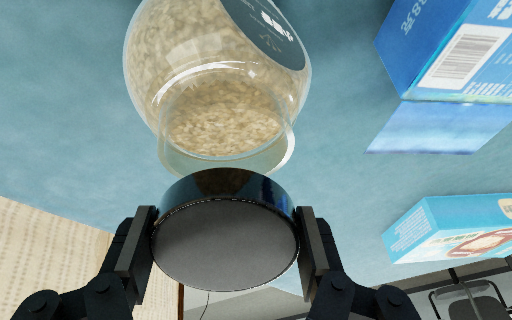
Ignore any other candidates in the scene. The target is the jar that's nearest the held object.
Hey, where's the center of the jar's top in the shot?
(227, 152)

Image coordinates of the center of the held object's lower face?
(227, 220)

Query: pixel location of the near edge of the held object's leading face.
(224, 166)

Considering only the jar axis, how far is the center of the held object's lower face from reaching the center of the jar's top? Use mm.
20.0 mm

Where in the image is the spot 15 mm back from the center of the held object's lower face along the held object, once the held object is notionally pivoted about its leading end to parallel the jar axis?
(229, 250)

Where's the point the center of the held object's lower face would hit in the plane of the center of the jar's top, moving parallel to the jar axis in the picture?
(224, 184)

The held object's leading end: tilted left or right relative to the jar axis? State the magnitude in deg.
Right, 5°

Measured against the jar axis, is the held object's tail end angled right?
No

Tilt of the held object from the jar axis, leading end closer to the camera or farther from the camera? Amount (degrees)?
Farther, 18°

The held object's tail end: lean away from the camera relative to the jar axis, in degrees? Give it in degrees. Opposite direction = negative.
-18

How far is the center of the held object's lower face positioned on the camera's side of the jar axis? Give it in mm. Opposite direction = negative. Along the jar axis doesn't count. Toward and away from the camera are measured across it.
-28.1

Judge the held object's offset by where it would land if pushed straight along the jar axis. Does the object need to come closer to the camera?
Yes.
